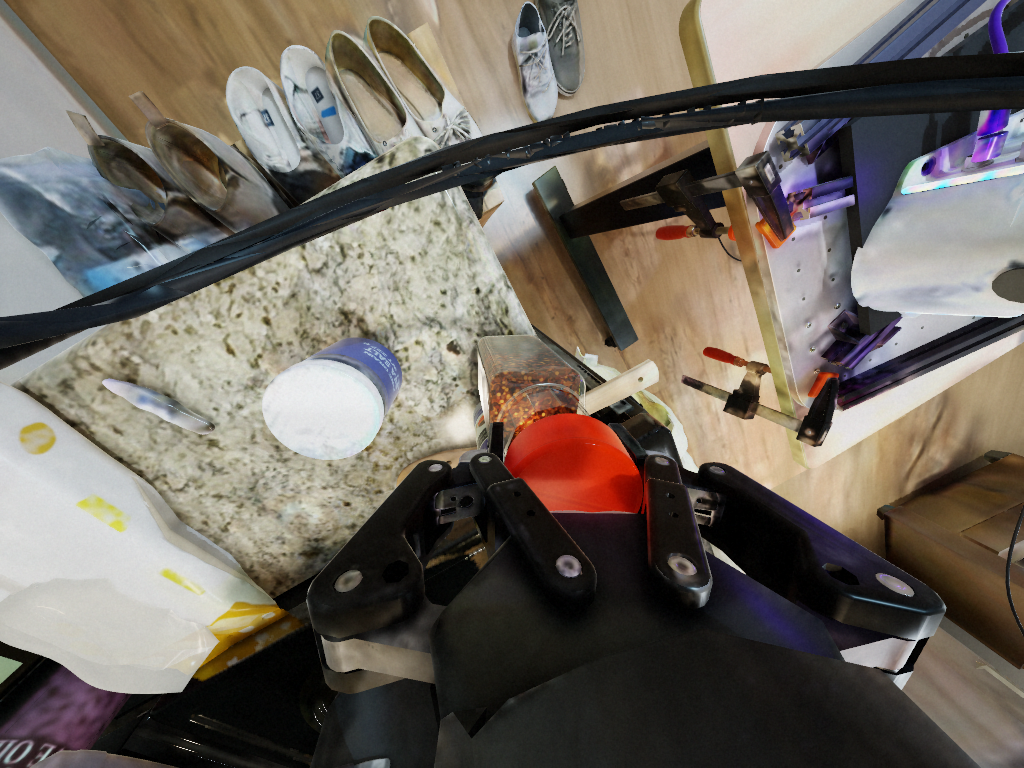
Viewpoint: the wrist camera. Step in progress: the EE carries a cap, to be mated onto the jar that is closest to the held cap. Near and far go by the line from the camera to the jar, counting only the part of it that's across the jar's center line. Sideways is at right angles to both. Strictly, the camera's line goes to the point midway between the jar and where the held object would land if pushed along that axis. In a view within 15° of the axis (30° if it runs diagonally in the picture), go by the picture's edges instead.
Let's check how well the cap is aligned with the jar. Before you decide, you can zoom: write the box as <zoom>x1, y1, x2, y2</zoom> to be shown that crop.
<zoom>470, 380, 650, 560</zoom>
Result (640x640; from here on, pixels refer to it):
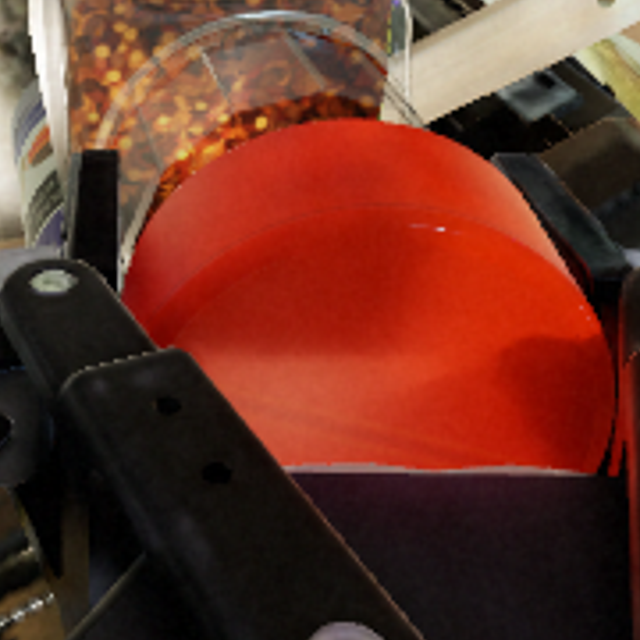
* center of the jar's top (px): (298, 244)
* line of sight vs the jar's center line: 38 degrees
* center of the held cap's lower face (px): (334, 311)
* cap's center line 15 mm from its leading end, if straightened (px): (377, 390)
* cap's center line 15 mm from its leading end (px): (355, 390)
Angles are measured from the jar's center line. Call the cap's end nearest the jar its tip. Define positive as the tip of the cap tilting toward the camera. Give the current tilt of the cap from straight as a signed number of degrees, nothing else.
-5
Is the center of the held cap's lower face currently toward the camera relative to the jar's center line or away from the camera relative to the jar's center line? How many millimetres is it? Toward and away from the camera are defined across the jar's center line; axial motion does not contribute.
away, 2.5 mm
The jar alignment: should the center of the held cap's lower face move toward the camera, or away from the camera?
toward
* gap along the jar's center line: 12.3 mm
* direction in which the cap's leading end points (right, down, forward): [0.00, -0.36, 0.93]
